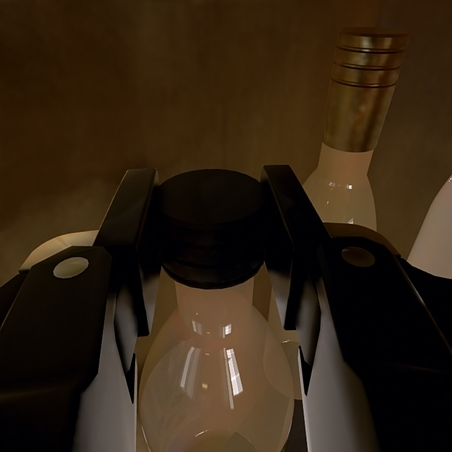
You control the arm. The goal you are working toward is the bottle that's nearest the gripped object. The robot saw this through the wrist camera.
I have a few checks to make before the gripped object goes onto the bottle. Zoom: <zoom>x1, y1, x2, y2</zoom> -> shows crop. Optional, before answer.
<zoom>100, 140, 370, 410</zoom>
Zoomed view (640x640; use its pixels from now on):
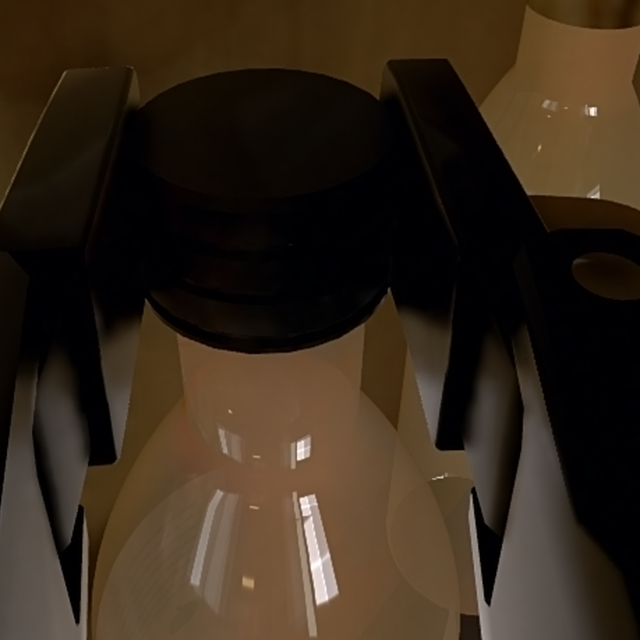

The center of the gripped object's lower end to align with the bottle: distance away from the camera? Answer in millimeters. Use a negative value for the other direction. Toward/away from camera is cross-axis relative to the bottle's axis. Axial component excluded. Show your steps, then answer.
Leading end at [266, 264], bottle at [271, 323]
Gap along the axis ≈ 14.3 mm
Pushed straight on, it lands at [268, 349]
Its miss has a component of 26.3 px nearer to the camera
Scale that way ≈ 5.5 px/mm
Offset = 26.3 / 5.5 = 4.8 mm
Final answer: 4.8

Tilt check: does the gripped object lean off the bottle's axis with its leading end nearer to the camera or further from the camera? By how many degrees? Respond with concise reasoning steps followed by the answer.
Leading end at [266, 264]
10 mm back along its center line: [264, 194]
If it were straight, that would be at [265, 195]
The difference has a component of 1.4 px further from the camera
At about 5.21 px/mm, that's 1.4 / 5.21 = 0.3 mm
Its tail end leans asin(0.3 / 10) = 2° that way, so its leading end points nearer to the camera
Final answer: nearer, 2°

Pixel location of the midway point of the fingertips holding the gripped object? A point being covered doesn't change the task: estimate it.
[263, 145]

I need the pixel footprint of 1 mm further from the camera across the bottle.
5.3

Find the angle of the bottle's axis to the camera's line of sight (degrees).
45°

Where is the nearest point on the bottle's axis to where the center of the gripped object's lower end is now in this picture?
[269, 239]
